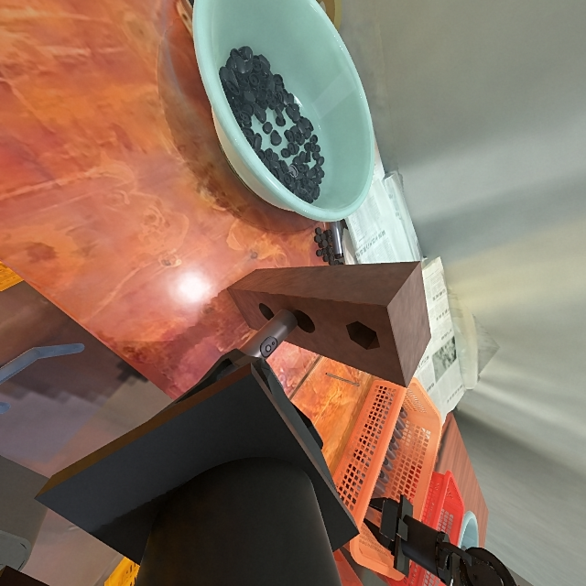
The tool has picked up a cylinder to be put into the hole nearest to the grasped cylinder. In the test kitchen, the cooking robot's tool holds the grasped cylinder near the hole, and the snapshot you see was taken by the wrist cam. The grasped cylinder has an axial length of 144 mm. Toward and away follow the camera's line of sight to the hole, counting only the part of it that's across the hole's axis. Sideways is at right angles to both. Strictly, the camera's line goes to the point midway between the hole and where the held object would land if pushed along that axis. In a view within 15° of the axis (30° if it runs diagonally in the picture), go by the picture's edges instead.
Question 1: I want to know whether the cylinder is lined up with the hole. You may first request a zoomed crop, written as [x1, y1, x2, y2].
[230, 260, 340, 370]
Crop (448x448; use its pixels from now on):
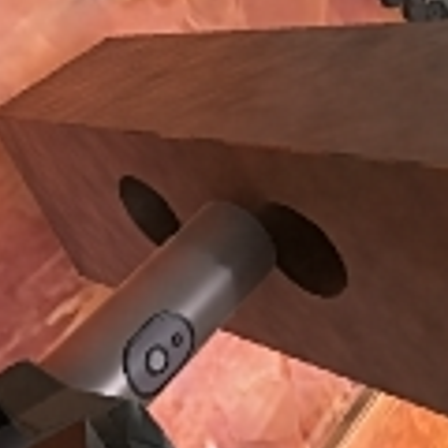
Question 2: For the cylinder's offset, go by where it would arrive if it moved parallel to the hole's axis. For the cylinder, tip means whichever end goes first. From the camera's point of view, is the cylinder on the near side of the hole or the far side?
The far side.
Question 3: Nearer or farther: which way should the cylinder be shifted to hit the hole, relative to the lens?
Nearer
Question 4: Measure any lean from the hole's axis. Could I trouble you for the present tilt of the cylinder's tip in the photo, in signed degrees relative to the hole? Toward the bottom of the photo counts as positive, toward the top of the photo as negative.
-3°
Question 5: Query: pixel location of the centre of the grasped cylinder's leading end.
(238, 238)
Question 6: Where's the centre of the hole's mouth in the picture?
(299, 251)
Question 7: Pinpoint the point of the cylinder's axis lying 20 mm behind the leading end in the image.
(185, 291)
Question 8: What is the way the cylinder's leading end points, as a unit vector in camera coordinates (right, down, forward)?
[0.58, -0.53, 0.62]
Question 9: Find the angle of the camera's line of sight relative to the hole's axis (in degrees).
61
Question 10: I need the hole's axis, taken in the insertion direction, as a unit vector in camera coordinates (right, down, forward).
[0.66, -0.54, 0.53]
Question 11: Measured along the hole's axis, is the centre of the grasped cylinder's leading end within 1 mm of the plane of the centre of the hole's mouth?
No
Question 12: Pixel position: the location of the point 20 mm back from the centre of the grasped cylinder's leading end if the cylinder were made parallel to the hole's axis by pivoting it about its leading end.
(179, 290)
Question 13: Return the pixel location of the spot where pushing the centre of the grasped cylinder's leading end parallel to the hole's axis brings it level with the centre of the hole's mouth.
(251, 226)
